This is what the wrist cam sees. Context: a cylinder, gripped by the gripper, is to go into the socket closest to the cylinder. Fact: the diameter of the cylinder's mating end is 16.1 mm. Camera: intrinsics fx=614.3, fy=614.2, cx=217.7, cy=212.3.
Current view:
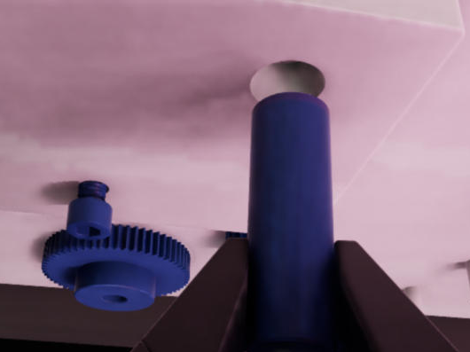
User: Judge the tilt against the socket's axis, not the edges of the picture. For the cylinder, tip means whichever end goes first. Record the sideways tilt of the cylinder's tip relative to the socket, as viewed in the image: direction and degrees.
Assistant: Right, 2°
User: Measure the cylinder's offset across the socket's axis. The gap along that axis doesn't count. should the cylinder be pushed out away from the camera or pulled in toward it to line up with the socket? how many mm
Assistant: pushed out away from the camera, 9 mm
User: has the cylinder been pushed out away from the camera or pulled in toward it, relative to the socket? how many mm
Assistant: pulled in toward the camera, 9 mm
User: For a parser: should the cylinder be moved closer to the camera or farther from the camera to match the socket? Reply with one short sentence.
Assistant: It should be moved farther from the camera.
